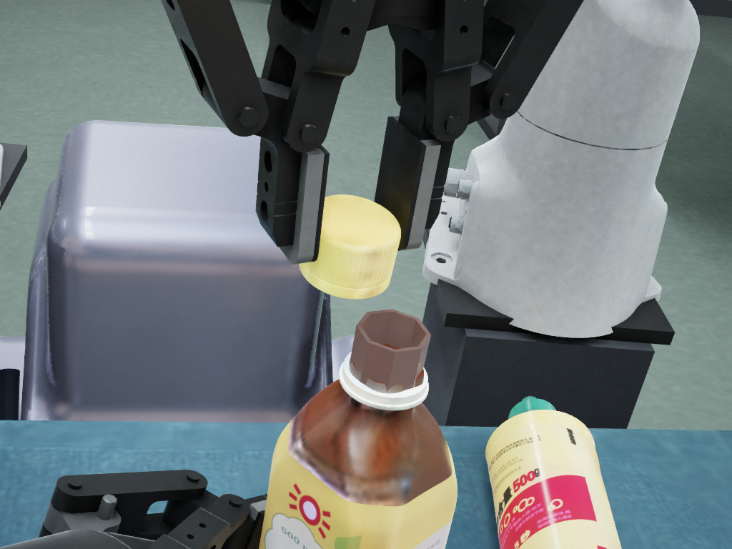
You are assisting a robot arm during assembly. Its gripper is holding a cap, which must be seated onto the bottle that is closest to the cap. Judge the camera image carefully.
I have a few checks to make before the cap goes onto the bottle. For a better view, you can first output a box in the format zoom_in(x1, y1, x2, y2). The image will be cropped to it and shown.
zoom_in(190, 50, 540, 400)
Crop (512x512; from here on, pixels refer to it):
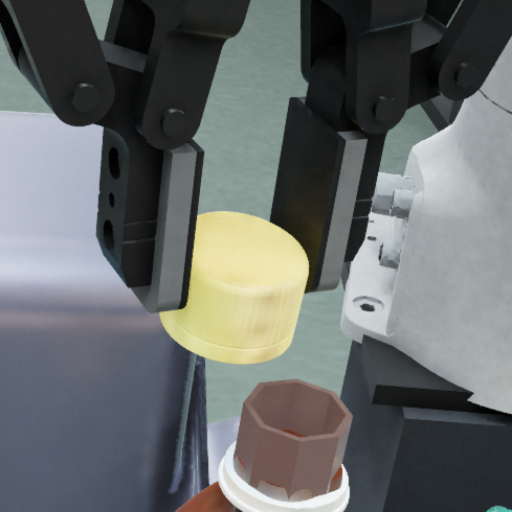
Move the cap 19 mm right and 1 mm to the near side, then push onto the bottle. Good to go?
Not yet. Tilt the cap's back end 3 degrees left and 6 degrees to the far side, pivoting on its bottom. Then make that move, and push it straight on.
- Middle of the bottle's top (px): (298, 409)
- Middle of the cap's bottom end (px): (227, 320)
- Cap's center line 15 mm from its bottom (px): (240, 264)
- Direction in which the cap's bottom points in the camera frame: [-0.19, 0.78, 0.59]
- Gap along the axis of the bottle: 19 mm
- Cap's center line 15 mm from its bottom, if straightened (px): (237, 260)
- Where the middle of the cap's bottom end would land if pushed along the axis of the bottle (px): (216, 391)
